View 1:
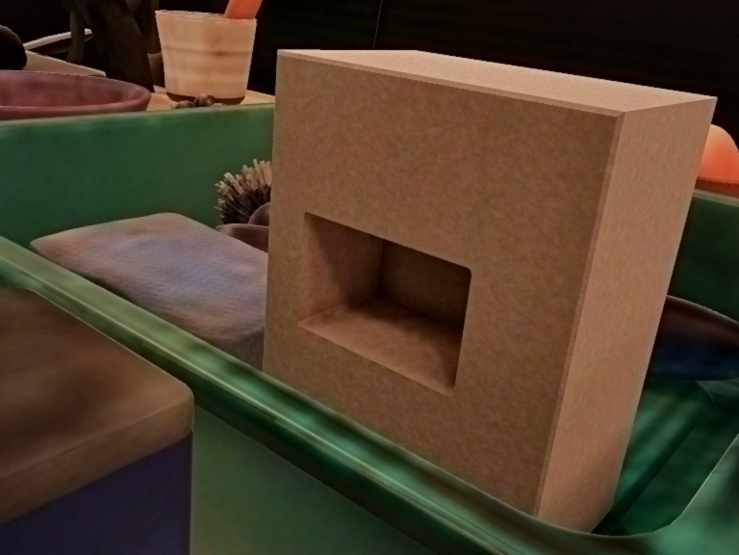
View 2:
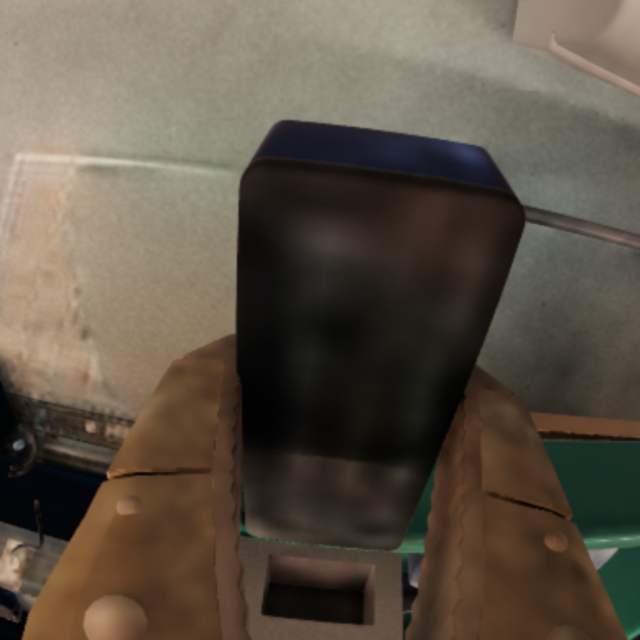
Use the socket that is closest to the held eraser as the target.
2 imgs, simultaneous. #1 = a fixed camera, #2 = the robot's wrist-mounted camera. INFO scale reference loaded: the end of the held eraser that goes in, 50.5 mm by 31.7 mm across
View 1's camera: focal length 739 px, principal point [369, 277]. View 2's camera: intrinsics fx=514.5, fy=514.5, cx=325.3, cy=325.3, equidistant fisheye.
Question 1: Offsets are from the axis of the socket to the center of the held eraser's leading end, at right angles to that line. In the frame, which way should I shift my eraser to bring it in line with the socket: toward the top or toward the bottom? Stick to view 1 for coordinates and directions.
top

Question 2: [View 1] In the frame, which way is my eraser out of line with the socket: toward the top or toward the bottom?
bottom

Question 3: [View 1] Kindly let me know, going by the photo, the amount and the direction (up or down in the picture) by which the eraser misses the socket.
Down, 1.7 mm

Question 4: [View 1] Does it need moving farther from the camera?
Yes.

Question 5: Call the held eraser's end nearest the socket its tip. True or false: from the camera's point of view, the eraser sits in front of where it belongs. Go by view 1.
True
